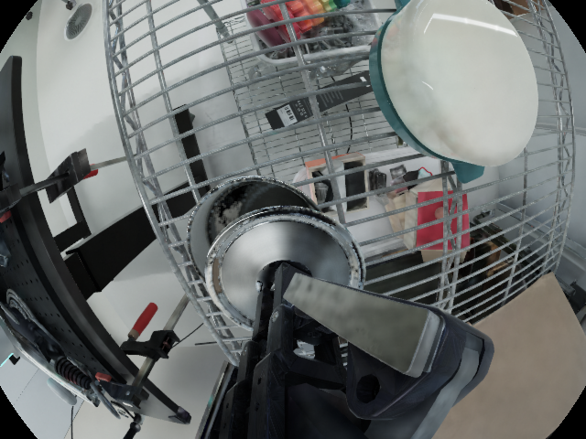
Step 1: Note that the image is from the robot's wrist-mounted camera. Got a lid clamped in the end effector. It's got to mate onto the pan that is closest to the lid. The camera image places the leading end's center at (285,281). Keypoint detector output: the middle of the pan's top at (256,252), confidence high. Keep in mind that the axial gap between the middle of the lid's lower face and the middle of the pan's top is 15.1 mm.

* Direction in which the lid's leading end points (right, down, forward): [-0.03, -0.35, 0.94]
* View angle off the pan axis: 29°
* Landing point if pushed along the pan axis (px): (285,268)
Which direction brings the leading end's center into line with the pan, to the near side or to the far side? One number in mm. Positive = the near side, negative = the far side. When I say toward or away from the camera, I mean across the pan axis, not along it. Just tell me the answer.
9.1
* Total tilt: 1°
